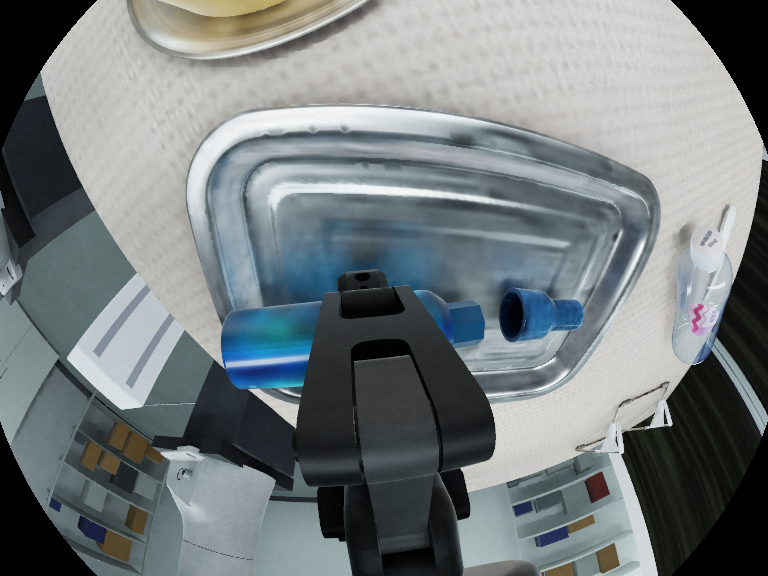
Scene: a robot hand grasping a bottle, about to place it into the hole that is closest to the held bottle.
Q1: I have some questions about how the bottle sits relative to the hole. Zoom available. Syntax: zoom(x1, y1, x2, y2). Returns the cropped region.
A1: zoom(430, 260, 540, 370)
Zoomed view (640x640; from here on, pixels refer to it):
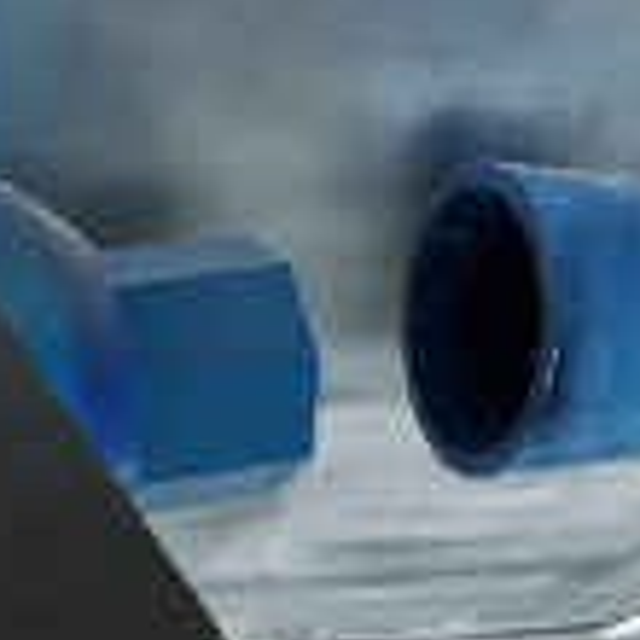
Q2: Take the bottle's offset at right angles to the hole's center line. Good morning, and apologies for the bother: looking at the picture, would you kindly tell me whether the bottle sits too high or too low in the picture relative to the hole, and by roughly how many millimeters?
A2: Too low, by 3.7 mm
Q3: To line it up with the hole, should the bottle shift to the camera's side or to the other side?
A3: the camera's side
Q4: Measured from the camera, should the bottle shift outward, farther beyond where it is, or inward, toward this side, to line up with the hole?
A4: Inward
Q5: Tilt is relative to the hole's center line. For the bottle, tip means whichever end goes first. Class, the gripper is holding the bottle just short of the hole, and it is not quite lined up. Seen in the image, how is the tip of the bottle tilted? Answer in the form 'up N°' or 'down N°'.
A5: up 8.6°
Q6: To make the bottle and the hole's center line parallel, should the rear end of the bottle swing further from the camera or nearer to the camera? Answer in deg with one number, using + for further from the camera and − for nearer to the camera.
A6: 2.8
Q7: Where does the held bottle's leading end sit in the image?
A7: (262, 361)
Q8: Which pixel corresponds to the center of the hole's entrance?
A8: (471, 321)
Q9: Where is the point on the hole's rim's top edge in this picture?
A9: (470, 184)
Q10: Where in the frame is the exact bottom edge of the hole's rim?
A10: (468, 458)
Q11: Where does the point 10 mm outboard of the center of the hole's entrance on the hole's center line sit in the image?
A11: (375, 320)
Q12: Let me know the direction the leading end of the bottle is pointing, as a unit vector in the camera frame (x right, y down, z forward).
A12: [0.99, -0.11, 0.13]
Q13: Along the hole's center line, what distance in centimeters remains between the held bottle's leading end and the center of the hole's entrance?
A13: 1.92 cm
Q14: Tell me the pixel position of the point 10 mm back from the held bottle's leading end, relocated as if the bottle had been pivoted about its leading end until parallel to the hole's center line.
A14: (158, 361)
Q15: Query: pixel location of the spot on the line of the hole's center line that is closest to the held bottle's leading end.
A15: (282, 320)
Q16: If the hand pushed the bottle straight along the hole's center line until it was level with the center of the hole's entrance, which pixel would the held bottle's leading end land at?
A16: (448, 361)
